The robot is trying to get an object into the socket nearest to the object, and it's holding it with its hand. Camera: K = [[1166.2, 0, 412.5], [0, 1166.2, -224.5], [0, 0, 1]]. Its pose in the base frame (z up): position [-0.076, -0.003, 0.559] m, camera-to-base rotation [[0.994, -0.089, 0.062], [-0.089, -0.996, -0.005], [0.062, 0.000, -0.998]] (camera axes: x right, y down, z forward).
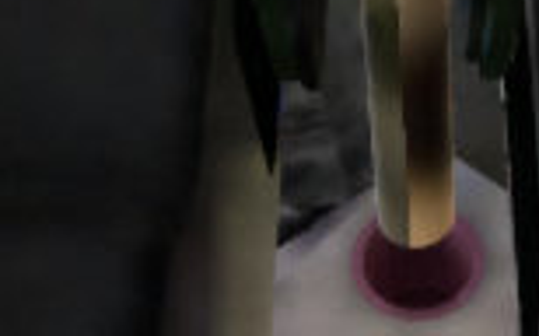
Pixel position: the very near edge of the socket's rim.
(421,310)
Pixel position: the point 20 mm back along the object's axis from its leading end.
(410,87)
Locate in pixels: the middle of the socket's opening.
(417,258)
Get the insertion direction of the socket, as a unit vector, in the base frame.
[0.00, -0.86, -0.52]
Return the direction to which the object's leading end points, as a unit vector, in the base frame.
[-0.01, -0.87, -0.49]
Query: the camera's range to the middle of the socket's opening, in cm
14.9 cm
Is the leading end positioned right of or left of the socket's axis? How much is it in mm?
0.2 mm right
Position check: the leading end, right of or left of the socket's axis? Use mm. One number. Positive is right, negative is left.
+0.2
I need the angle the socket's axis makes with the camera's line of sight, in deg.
36
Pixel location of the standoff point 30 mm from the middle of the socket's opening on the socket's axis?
(405,76)
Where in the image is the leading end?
(416,215)
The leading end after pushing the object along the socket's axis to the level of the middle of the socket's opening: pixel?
(419,258)
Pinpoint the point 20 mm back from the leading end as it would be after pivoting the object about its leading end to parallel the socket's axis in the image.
(408,91)
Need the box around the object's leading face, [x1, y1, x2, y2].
[377, 184, 455, 248]
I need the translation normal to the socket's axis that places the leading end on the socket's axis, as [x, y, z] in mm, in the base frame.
[-0.2, 0.0, 0.0]
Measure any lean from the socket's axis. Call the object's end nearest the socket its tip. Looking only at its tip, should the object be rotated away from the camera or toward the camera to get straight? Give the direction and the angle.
Away from the camera, 2°
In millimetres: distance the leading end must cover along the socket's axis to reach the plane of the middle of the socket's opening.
7.8 mm
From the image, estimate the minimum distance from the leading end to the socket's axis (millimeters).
0.2
